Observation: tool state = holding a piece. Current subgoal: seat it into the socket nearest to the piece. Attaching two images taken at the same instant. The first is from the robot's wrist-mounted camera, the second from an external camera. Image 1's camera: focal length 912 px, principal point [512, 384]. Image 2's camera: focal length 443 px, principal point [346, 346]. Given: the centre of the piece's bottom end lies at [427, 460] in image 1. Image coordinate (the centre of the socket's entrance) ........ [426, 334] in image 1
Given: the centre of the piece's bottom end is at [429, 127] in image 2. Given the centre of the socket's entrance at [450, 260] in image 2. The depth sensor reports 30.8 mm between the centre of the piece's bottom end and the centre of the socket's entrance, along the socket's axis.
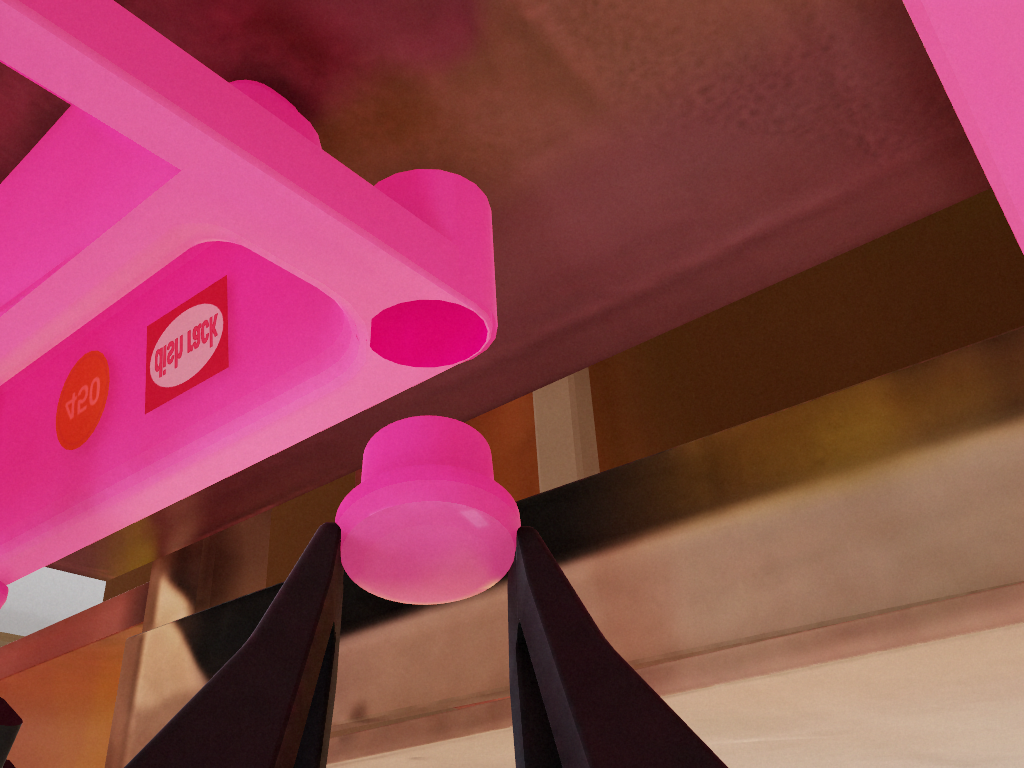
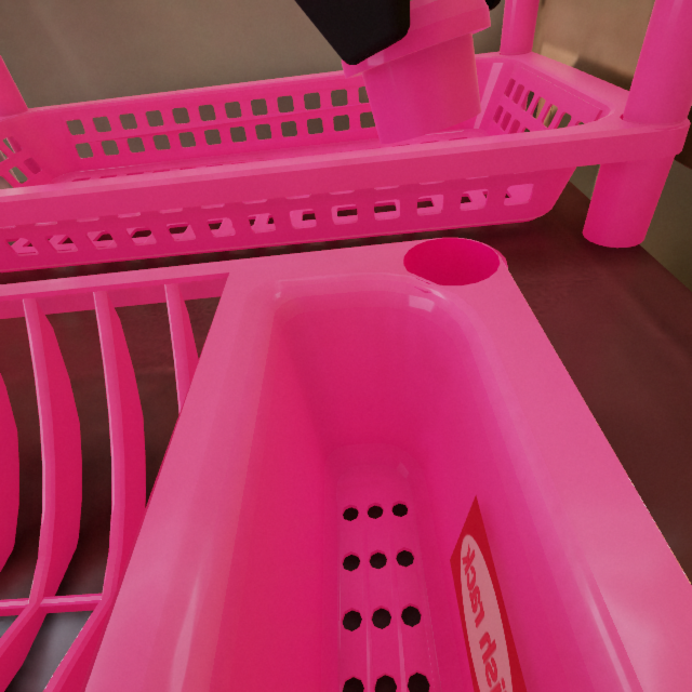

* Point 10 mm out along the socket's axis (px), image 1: [426, 378]
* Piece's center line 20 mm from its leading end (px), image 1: [428, 556]
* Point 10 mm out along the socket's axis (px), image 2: [452, 223]
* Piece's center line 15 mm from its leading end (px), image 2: [414, 48]
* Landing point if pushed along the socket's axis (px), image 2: [426, 253]
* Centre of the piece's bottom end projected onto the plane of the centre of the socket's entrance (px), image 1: [427, 313]
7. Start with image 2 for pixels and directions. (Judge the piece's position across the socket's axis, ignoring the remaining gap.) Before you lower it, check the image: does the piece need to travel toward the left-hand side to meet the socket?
No
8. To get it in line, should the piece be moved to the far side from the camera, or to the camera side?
To the camera side, 4 mm.
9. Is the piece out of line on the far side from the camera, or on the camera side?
On the far side from the camera, 4 mm.
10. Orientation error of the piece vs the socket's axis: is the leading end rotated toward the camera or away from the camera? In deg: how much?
Toward, 9°
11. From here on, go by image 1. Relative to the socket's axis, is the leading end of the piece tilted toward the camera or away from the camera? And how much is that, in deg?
Away, 16°
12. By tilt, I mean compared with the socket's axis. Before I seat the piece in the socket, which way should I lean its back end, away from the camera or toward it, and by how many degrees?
Away from the camera, by 16 degrees.
